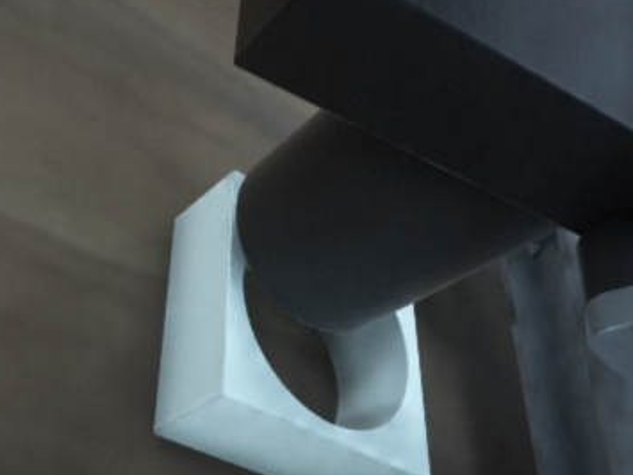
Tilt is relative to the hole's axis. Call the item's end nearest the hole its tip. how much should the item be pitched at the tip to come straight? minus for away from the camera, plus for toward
+9°
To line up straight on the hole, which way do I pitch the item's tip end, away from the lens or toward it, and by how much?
Toward the lens, 9°
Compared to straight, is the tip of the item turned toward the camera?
No
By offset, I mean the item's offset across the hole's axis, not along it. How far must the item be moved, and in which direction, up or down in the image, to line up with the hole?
14 mm down
